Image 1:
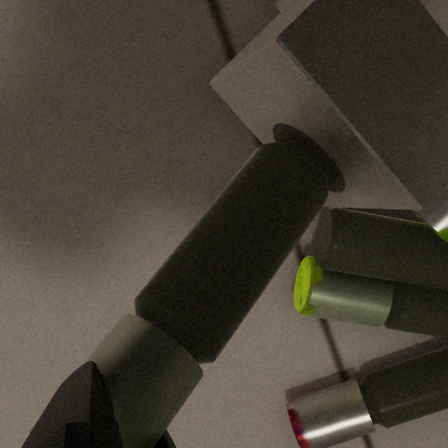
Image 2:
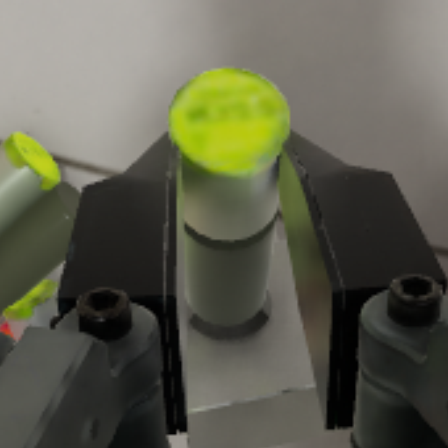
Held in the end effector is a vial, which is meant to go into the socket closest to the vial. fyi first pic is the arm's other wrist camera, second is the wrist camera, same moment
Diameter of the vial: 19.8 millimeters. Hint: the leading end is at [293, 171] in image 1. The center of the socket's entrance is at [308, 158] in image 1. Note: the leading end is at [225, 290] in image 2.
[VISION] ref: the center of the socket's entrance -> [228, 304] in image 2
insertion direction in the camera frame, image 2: [0.04, 0.80, 0.60]
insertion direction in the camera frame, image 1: [0.69, -0.70, 0.18]
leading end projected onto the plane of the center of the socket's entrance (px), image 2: [226, 299]
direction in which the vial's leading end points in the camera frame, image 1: [0.56, -0.70, 0.44]
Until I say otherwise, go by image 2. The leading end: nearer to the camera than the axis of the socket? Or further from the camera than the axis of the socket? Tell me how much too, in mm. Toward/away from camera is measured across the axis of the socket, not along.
further, 2 mm
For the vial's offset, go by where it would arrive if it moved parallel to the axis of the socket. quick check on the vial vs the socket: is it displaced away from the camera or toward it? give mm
away from the camera, 2 mm
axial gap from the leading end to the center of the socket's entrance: 4 mm
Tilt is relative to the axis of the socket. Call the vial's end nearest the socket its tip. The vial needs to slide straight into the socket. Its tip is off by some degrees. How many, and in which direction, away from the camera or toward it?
16.9 degrees, away from the camera.
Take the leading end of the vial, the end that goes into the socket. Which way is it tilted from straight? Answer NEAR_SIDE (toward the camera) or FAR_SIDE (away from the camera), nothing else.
FAR_SIDE
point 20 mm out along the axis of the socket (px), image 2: [225, 252]
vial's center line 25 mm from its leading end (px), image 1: [234, 250]
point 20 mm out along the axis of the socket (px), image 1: [248, 220]
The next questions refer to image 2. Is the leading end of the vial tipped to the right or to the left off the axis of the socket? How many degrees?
left, 1.4 deg
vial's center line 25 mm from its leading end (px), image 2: [226, 249]
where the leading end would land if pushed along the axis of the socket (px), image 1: [305, 159]
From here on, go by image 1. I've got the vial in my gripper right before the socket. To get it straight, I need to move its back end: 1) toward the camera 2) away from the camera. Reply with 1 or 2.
2
